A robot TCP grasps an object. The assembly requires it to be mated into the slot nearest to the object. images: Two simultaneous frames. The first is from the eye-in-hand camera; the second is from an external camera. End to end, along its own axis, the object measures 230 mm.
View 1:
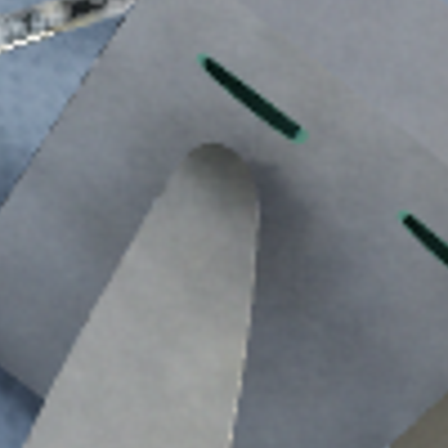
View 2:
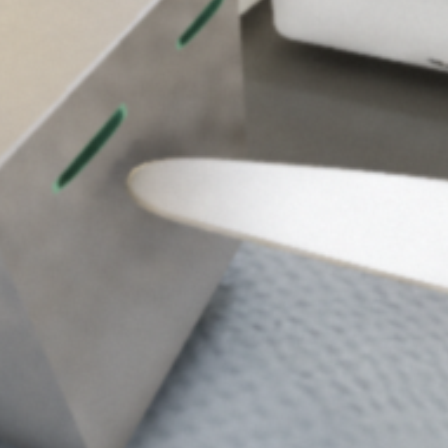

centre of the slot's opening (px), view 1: [250, 99]
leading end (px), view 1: [228, 150]
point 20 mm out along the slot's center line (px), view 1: [189, 178]
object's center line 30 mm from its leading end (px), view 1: [172, 335]
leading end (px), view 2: [127, 179]
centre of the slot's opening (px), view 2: [92, 148]
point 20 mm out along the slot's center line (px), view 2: [260, 197]
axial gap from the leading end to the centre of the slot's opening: 3 mm
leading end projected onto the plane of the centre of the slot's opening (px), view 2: [107, 173]
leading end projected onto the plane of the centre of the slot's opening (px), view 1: [236, 140]
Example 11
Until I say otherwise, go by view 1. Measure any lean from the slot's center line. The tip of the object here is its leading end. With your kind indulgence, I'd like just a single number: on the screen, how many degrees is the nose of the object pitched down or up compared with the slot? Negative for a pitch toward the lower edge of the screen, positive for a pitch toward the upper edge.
+9°
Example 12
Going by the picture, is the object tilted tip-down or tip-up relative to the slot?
tip-up
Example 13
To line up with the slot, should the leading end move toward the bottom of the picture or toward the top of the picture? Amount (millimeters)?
up, 5 mm
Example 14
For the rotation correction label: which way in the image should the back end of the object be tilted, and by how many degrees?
Left, 8°
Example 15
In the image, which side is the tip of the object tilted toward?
Left
